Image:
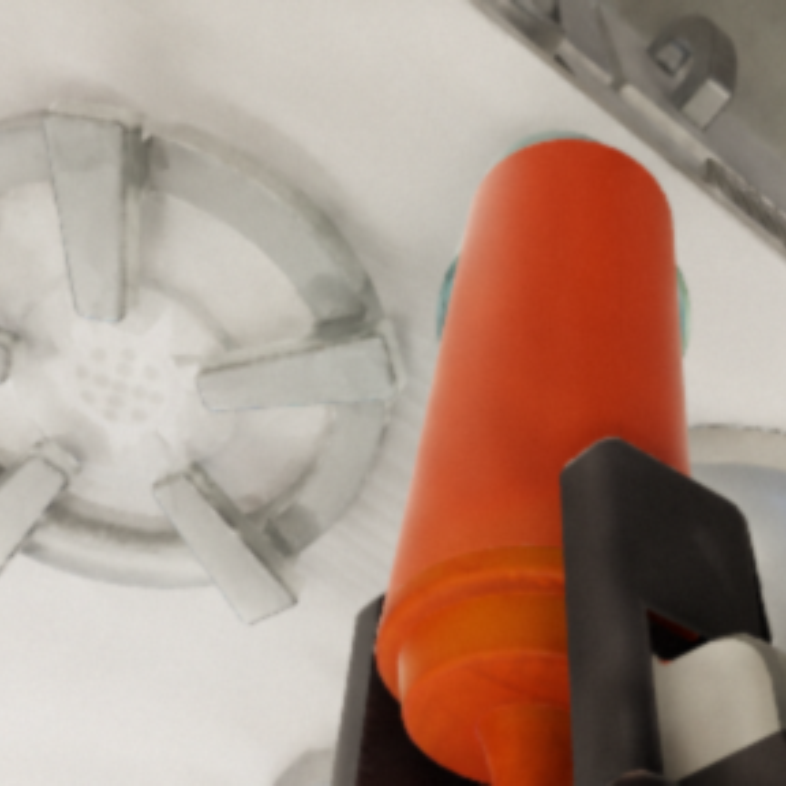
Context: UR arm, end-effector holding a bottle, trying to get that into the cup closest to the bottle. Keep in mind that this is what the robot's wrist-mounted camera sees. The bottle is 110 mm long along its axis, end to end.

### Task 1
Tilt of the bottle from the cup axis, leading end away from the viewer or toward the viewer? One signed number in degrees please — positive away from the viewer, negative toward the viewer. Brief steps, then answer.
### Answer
If it were straight, the bottle would be seen about 19° from end-on
It's seen about 33° from end-on
Its back end leans 33 - 19 = 14° away from the viewer, so its leading end points toward the viewer
Final answer: -14

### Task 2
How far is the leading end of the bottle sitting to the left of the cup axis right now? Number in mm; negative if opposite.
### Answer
-2.3

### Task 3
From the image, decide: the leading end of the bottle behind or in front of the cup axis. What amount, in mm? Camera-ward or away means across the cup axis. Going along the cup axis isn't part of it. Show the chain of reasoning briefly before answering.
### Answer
Leading end at (570, 228), cup at (563, 327)
Gap along the axis ≈ 9.5 mm
Pushed straight in, it lands at (569, 210)
Its miss has a component of 115.8 px toward the viewer
Scale that way ≈ 5.21 px/mm
Offset = 115.8 / 5.21 = 22.2 mm
Final answer: 22.2 mm in front

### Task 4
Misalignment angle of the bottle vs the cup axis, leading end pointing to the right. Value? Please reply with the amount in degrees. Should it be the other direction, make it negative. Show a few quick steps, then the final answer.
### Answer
Leading end at (570, 228)
50 mm back along its center line: (555, 441)
If it were straight, that would be at (581, 363)
The difference has a component of 31.7 px to the left
At about 7.86 px/mm, that's 31.7 / 7.86 = 4.0 mm
Its back end leans asin(4.0 / 50) = 5° that way, so its leading end points to the right
Final answer: 5
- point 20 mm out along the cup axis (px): (566, 376)
